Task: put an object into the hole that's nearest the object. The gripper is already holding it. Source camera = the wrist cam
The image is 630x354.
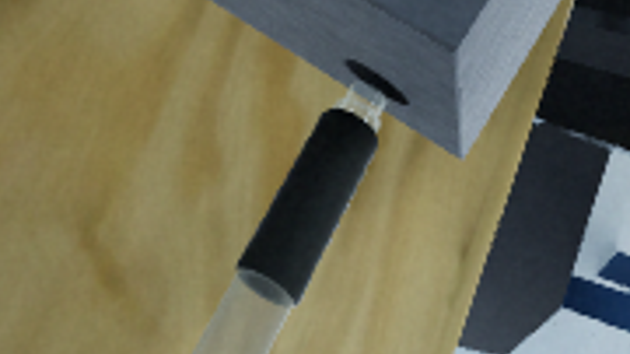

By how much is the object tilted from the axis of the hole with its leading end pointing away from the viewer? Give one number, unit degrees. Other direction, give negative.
18
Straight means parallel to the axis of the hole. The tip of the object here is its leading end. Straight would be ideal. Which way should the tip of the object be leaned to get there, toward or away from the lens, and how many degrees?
Toward the lens, 18°
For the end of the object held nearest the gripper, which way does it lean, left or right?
right
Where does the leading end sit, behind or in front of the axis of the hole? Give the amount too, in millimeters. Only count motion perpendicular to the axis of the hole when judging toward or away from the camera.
Can't tell exactly from this view: probably between 5.0 mm in front and 8.0 mm behind. I'd look again from closer, or from another side.
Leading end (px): (368, 94)
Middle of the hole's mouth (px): (375, 82)
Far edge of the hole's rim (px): (371, 88)
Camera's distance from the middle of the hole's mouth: 17.0 cm
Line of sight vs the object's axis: 62°
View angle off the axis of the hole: 78°
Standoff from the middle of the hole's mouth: 1.3 mm
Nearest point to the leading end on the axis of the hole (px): (371, 88)
